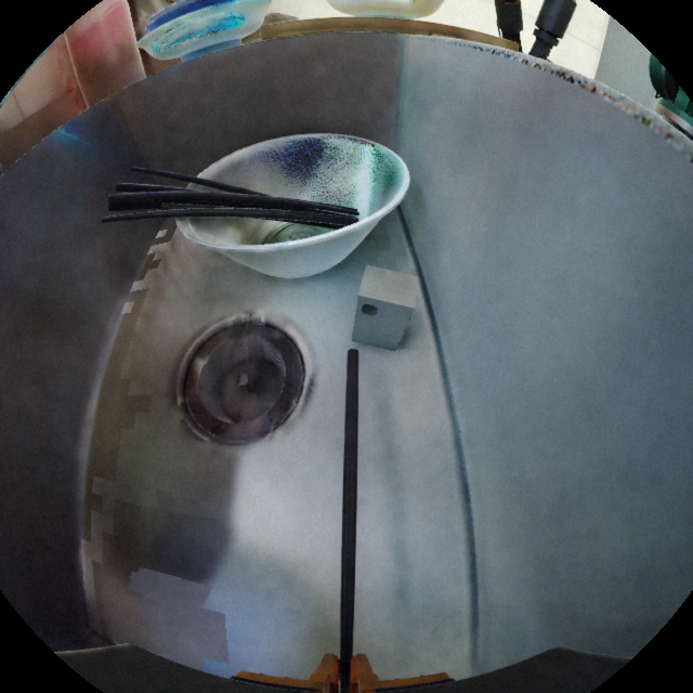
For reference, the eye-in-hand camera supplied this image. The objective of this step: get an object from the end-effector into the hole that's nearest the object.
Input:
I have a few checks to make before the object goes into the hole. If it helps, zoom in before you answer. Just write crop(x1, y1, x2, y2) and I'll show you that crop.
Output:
crop(280, 280, 410, 410)
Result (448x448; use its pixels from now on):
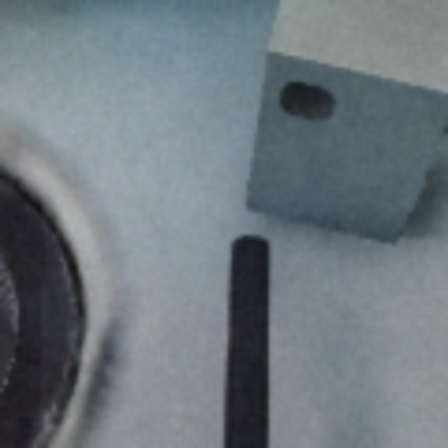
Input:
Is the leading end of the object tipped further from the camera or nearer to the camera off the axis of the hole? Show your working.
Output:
If it were straight, the object would be seen about 63° from end-on
It's seen about 54° from end-on
Its tail end leans 63 - 54 = 9° nearer to the camera, so its leading end points further from the camera
So: Further
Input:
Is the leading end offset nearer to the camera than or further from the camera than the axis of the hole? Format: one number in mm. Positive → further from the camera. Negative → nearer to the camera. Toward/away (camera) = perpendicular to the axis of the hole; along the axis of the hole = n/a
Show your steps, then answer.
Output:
Leading end at (249, 245), hole at (307, 101)
Gap along the axis ≈ 27.3 mm
Pushed straight in, it lands at (280, 125)
Its miss has a component of 29.7 px further from the camera
Scale that way ≈ 2.97 px/mm
Offset = 29.7 / 2.97 = 10.0 mm
So: 10.0
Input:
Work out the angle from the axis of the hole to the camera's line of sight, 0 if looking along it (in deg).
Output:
54 deg
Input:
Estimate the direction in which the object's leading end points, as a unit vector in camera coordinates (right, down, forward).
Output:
[0.02, -0.80, 0.60]
